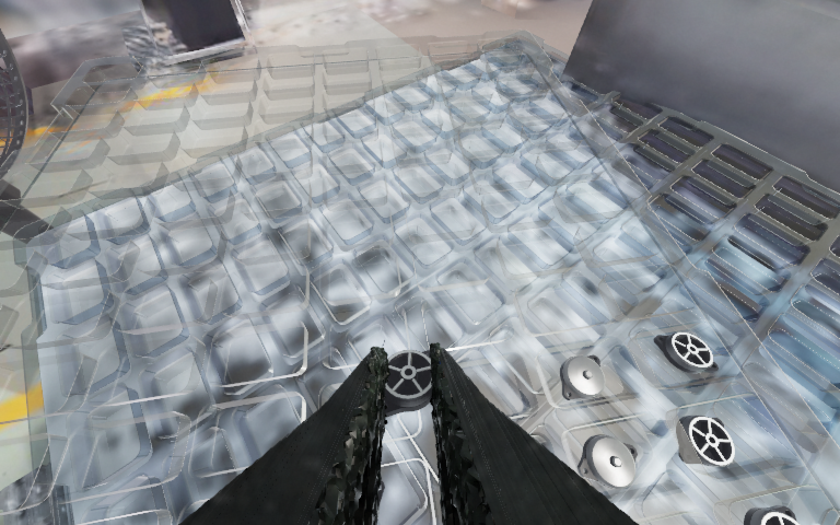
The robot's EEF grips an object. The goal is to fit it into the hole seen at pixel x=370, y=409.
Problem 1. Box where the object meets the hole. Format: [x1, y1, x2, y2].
[270, 245, 550, 525]
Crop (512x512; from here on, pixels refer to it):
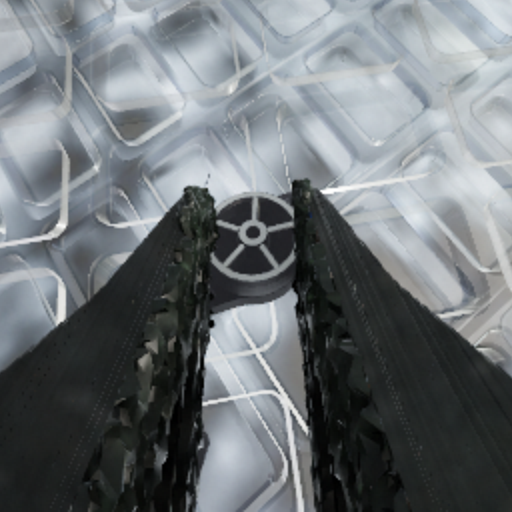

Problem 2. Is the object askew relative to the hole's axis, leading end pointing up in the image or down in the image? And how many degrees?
Down, 22 deg

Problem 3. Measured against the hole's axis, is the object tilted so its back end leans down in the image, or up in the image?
Up

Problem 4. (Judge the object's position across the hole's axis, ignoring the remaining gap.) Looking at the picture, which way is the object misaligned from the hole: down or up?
Up

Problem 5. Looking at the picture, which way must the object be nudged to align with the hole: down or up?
Down

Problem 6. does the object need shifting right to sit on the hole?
no

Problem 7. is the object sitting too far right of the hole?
yes

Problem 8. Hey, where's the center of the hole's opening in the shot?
[183, 301]

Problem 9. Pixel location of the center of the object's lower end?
[253, 252]

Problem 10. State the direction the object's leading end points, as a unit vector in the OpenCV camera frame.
[0.01, 0.79, 0.61]

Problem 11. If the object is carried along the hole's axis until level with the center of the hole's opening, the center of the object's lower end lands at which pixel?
[257, 275]
